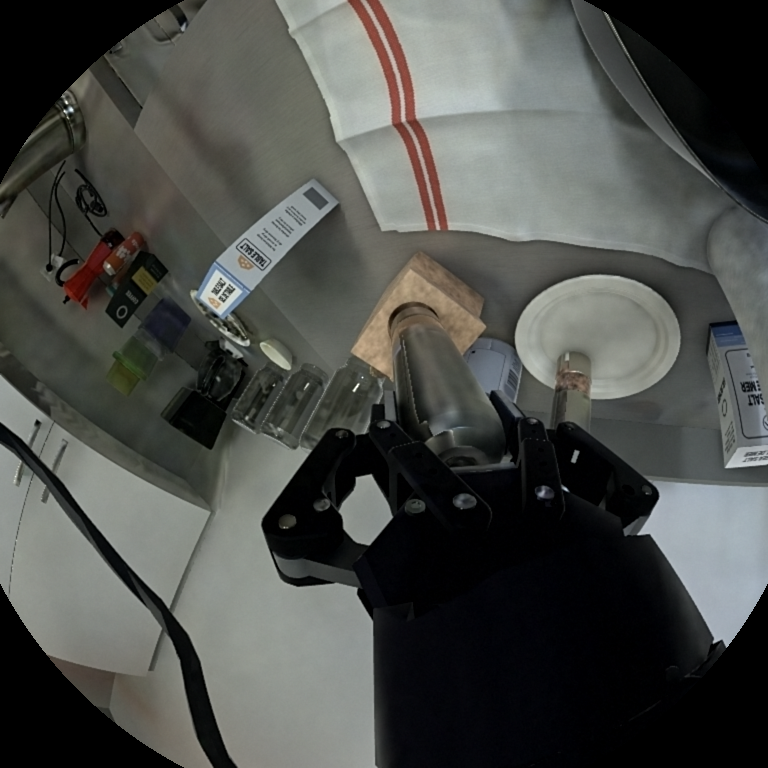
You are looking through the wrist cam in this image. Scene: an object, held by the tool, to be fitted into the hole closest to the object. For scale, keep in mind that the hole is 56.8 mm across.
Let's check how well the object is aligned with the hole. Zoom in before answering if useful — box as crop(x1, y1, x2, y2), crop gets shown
crop(350, 240, 540, 430)
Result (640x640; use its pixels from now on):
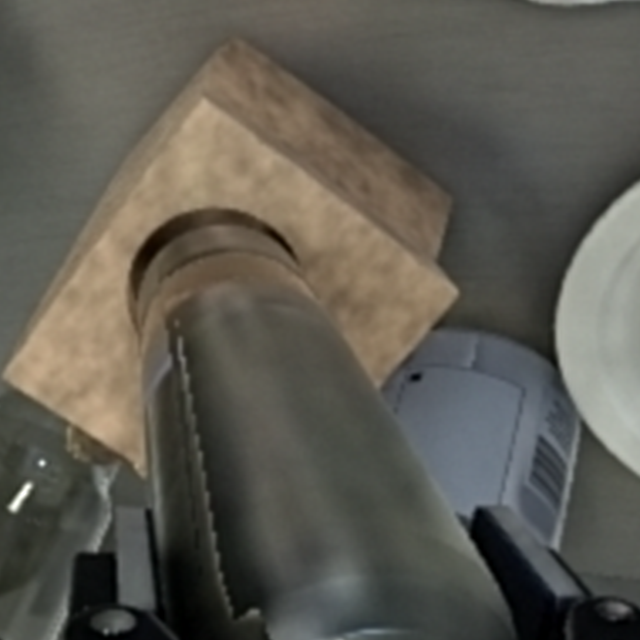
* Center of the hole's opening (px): x=215, y=294
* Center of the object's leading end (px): x=222, y=306
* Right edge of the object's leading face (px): x=306, y=300
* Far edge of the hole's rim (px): x=220, y=377
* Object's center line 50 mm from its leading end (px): x=239, y=359
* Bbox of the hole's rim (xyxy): [126, 207, 304, 377]
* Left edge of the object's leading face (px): x=137, y=313
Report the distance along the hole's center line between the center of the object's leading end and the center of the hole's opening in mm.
Hard to tell from this far: about 0 to 7 mm. A closer look would help.
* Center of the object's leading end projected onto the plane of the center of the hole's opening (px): x=222, y=304
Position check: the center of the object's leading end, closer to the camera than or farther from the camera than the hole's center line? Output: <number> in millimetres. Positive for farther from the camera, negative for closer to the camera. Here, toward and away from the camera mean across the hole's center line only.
3.4
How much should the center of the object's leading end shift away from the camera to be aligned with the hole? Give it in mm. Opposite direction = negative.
-3.4
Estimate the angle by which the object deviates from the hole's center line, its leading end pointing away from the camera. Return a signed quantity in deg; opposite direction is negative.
2
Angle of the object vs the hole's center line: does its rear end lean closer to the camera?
Yes
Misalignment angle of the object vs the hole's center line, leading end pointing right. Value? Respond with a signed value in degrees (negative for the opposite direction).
-4
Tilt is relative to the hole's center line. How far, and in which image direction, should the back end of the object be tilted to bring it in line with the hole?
4° to the left
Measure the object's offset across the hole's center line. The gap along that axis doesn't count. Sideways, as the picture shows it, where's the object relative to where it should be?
Too far right
